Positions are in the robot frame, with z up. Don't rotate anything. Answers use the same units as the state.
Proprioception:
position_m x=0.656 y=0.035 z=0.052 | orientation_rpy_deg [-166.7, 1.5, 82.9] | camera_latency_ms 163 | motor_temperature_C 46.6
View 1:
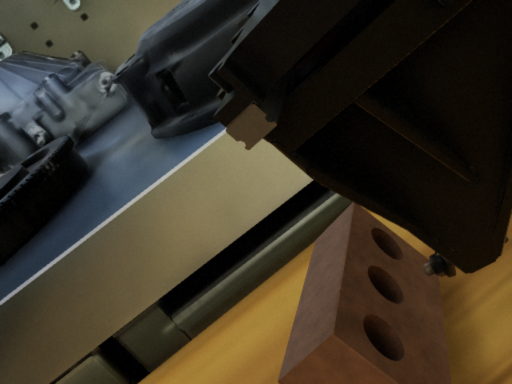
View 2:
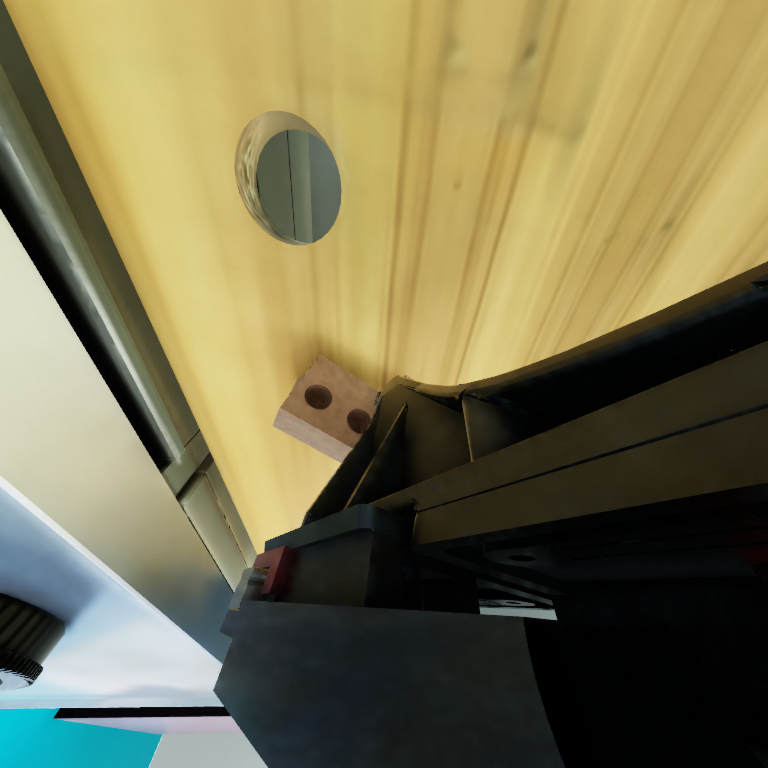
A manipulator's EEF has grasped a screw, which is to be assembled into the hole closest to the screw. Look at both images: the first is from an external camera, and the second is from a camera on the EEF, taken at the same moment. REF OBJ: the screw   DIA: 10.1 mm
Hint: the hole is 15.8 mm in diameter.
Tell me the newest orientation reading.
[-166.7, 1.5, 82.9]
